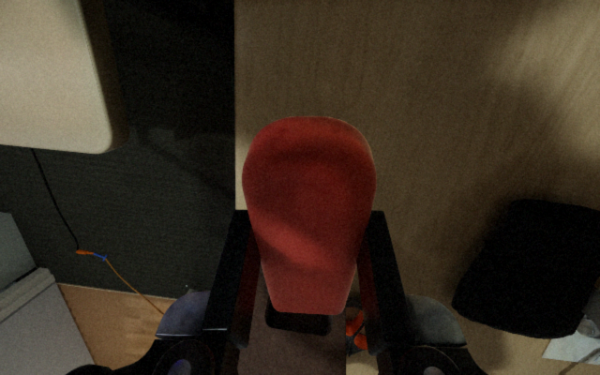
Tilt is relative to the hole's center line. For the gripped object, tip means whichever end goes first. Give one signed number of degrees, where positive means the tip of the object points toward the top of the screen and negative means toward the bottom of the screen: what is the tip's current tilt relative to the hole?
-5.7

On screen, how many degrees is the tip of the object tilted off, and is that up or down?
5.7°, down

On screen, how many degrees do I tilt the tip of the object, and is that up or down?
5.7°, up

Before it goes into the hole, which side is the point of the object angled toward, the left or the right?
It's angled toward the right.

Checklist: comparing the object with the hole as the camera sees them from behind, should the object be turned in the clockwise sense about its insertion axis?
Yes

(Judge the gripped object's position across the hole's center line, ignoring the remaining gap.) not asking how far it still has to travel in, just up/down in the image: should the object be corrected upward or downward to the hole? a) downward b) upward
a

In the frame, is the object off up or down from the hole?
up

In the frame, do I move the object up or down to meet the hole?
down

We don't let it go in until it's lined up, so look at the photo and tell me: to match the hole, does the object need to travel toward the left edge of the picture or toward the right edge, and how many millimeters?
Toward the left edge, 2.8 mm

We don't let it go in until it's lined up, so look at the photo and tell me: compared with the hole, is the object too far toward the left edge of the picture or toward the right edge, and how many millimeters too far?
Toward the right edge, 2.8 mm

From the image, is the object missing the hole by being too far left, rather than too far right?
No
